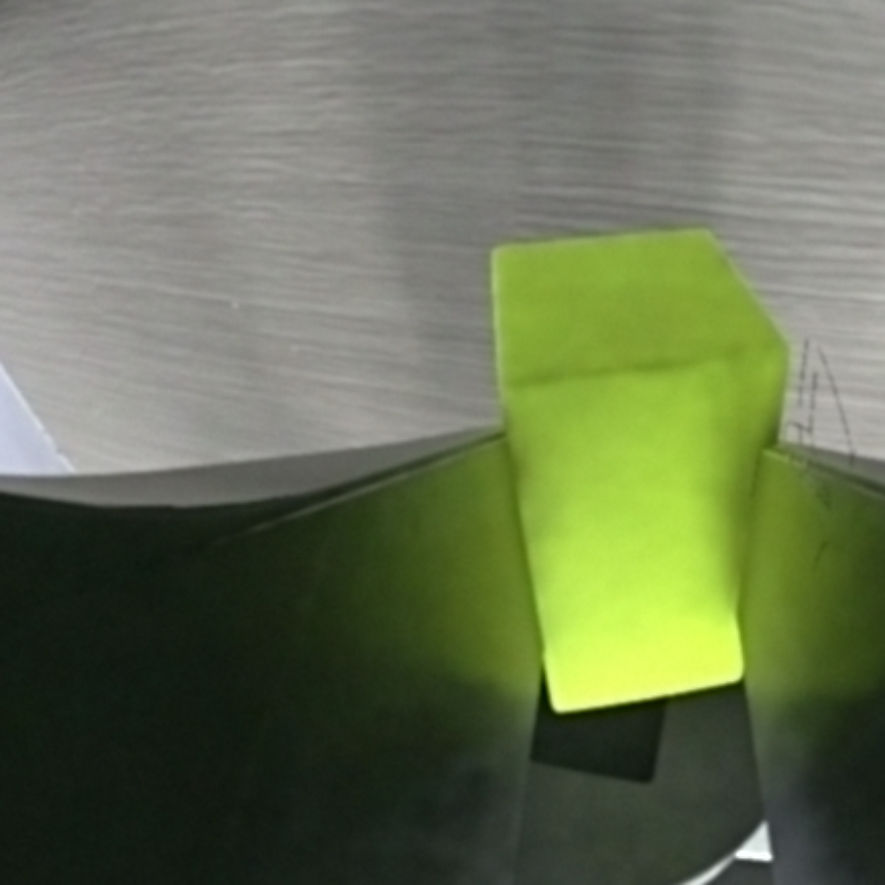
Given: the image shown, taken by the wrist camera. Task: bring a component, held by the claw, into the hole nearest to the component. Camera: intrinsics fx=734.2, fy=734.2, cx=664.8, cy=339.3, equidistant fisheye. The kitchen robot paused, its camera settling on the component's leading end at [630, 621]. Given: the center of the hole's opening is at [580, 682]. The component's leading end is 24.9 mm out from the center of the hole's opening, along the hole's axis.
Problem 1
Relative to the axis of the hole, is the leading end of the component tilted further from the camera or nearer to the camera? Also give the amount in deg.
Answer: nearer, 11°
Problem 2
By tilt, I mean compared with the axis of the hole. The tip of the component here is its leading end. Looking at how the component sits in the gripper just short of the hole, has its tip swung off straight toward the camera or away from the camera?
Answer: Its tip has swung 11° toward the camera.
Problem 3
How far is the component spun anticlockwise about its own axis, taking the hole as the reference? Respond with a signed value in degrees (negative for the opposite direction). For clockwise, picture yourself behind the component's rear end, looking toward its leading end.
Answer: 22
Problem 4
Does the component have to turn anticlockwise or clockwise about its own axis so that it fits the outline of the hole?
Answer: clockwise
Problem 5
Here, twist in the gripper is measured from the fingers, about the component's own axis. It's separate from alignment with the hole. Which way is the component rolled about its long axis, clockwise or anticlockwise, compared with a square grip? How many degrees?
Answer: anticlockwise, 12°
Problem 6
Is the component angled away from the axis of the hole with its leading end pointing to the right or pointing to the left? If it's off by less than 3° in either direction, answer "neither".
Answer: neither
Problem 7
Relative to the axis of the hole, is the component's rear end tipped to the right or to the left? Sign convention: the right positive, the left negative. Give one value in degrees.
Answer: 1
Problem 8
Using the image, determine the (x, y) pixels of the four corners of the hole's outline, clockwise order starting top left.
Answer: [519, 588], [681, 616], [652, 784], [471, 747]
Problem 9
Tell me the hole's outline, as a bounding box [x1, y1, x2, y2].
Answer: [471, 588, 681, 784]
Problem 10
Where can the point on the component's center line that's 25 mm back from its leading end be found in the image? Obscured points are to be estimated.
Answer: [626, 489]
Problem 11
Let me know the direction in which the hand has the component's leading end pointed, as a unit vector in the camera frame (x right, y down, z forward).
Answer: [-0.02, 0.85, 0.52]
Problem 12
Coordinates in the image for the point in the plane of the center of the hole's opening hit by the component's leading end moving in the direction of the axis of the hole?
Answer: [632, 683]
